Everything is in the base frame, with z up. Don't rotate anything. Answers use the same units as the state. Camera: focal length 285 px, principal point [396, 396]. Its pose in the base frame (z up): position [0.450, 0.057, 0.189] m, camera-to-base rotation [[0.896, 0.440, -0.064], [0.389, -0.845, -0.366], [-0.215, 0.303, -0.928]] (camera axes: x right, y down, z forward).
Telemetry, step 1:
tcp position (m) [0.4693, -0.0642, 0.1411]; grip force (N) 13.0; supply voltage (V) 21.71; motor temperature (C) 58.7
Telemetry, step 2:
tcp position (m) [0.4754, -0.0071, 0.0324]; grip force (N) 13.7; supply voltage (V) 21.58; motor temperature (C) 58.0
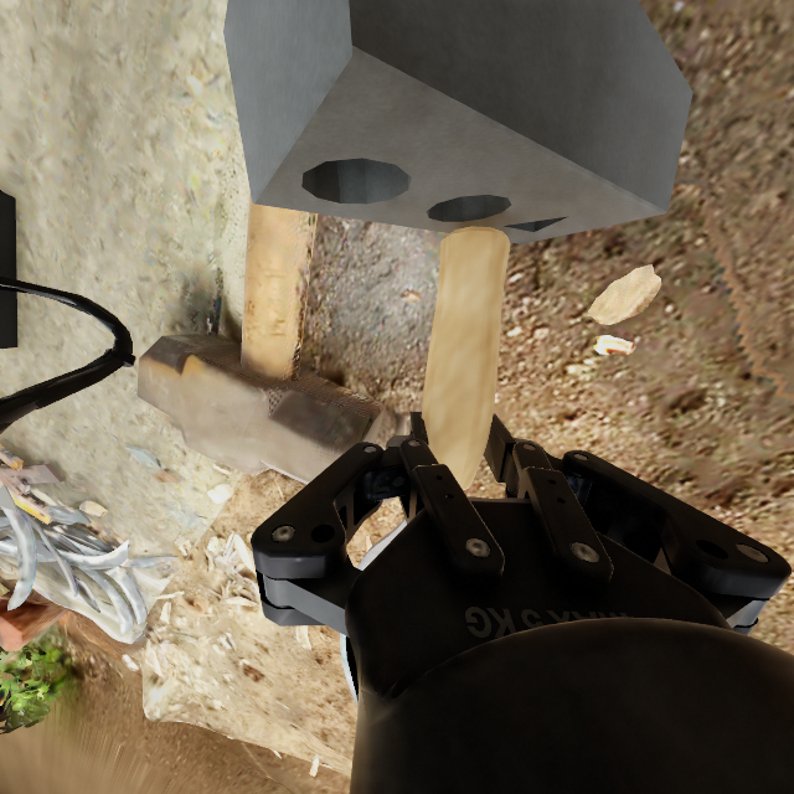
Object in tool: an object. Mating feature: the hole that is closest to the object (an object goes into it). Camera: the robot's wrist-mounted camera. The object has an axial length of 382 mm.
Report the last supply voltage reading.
21.58 V
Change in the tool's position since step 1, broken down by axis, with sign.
[0.0061, 0.0571, -0.1087]
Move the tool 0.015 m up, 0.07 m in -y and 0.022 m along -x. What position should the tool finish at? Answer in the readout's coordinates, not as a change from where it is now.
[0.4534, -0.0771, 0.0474]
